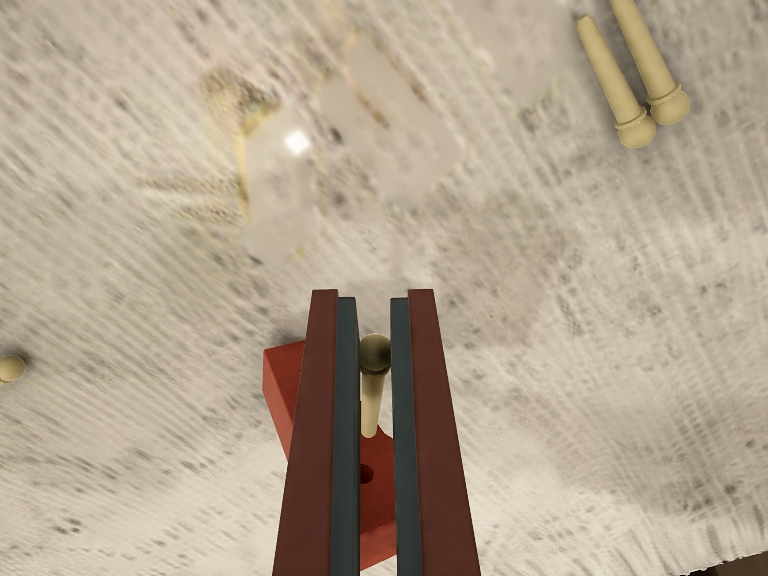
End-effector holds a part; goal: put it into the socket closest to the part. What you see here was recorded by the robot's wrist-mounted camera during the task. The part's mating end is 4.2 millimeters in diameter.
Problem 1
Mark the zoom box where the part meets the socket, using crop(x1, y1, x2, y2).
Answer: crop(290, 310, 490, 510)
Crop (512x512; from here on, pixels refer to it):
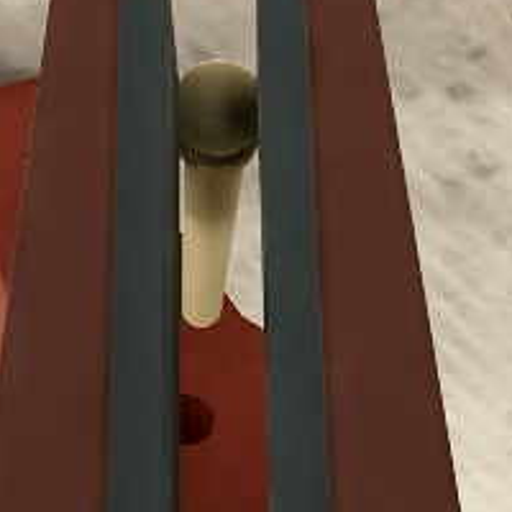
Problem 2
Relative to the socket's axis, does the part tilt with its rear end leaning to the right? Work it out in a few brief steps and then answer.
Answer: Leading end at (200, 316)
30 mm back along its center line: (221, 78)
If it were straight, that would be at (253, 62)
The difference has a component of 27.8 px to the left
At about 13.34 px/mm, that's 27.8 / 13.34 = 2.1 mm
Its rear end leans asin(2.1 / 30) = 4° that way, so its leading end points to the right
Answer: No
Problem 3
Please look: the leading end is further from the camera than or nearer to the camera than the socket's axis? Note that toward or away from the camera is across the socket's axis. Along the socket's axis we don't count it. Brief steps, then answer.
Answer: Leading end at (200, 316), socket at (185, 419)
Gap along the axis ≈ 7.1 mm
Pushed straight in, it lands at (190, 366)
Its miss has a component of 52.4 px further from the camera
Scale that way ≈ 9.45 px/mm
Offset = 52.4 / 9.45 = 5.5 mm
Answer: Further
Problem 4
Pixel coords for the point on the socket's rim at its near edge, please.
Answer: (180, 444)
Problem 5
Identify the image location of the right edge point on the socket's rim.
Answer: (215, 425)
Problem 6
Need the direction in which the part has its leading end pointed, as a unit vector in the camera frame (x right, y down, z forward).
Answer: [-0.07, 0.76, 0.65]
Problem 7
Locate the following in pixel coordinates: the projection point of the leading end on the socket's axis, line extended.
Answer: (196, 369)
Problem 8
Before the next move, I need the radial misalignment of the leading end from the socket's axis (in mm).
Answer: 5.6 mm
